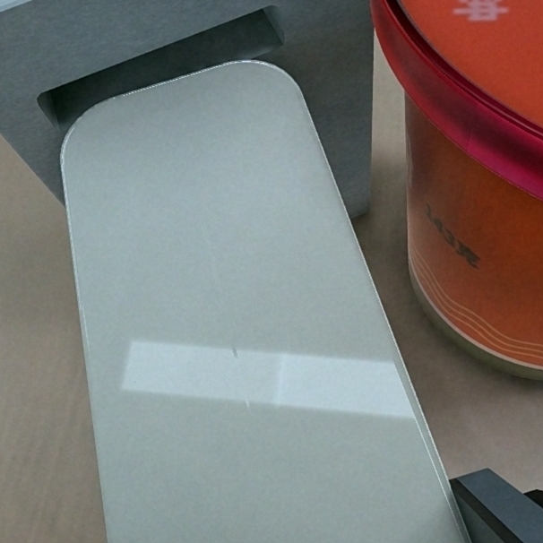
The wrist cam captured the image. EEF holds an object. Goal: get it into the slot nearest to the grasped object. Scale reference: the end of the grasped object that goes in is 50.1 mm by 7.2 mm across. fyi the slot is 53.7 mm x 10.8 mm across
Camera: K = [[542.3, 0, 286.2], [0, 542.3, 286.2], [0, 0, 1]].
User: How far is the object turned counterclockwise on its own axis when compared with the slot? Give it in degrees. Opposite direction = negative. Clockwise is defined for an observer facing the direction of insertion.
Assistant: 0.6

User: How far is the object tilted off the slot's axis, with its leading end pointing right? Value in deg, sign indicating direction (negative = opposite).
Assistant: 6.3

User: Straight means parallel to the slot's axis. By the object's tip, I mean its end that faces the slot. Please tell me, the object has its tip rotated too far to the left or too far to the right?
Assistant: Too far to the right.

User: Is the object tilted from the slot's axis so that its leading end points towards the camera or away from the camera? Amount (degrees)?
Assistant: Towards, 2.8°

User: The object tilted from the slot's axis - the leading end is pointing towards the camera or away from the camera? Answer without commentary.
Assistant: Towards

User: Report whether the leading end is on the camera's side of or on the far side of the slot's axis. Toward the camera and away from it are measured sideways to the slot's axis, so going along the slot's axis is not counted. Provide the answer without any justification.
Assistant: Far side

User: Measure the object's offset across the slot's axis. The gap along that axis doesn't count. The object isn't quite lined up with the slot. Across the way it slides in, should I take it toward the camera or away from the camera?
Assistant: toward

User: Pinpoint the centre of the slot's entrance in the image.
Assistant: [165, 69]

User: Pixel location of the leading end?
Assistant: [172, 89]

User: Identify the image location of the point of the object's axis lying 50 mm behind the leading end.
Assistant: [224, 297]

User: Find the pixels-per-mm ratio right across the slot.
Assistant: 4.7

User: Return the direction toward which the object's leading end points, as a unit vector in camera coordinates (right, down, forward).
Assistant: [-0.27, -0.88, 0.40]

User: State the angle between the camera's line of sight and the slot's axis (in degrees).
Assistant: 39.2°

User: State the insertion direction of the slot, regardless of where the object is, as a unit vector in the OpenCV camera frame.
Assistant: [-0.37, -0.82, 0.44]

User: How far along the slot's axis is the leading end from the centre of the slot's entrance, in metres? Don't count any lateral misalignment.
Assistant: 0.0042 m

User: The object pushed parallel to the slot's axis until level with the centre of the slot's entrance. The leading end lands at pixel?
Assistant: [167, 76]

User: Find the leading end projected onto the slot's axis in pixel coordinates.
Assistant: [171, 82]
